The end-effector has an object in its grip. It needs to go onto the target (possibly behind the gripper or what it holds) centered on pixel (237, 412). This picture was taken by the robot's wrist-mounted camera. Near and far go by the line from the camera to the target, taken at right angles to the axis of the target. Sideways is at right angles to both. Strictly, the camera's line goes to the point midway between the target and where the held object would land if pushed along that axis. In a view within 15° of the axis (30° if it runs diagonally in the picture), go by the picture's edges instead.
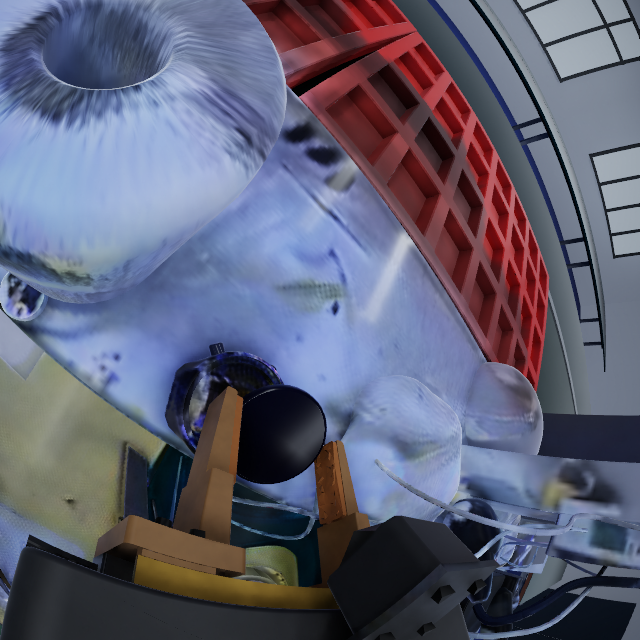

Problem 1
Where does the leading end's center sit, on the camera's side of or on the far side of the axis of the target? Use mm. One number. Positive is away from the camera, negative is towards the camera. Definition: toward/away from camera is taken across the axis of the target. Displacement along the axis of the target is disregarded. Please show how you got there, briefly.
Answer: Leading end at (274, 436), target at (237, 412)
Gap along the axis ≈ 7.8 mm
Pushed straight on, it lands at (265, 432)
Its miss has a component of 33.8 px away from the camera
Scale that way ≈ 2.15 px/mm
Offset = 33.8 / 2.15 = 15.7 mm
Final answer: 15.7
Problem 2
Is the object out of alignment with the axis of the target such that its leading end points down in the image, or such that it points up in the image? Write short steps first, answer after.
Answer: Leading end at (274, 436)
10 mm back along its center line: (283, 448)
If it were straight, that would be at (288, 442)
The difference has a component of 7.4 px down in the image
At about 2.61 px/mm, that's 7.4 / 2.61 = 2.8 mm
Its tail end leans asin(2.8 / 10) = 16° that way, so its leading end points up in the image
Final answer: up
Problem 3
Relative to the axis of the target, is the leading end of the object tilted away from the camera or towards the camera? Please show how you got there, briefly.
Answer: Leading end at (274, 436)
10 mm back along its center line: (283, 448)
If it were straight, that would be at (288, 442)
The difference has a component of 1.6 px towards the camera
At about 2.17 px/mm, that's 1.6 / 2.17 = 0.7 mm
Its tail end leans asin(0.7 / 10) = 4° that way, so its leading end points away from the camera
Final answer: away
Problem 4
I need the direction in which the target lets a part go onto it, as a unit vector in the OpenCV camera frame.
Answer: [-0.62, 0.07, 0.78]
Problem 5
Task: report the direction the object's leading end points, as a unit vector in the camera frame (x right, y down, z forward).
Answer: [-0.44, -0.14, 0.89]
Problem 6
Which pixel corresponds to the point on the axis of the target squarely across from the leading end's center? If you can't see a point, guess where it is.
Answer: (245, 415)
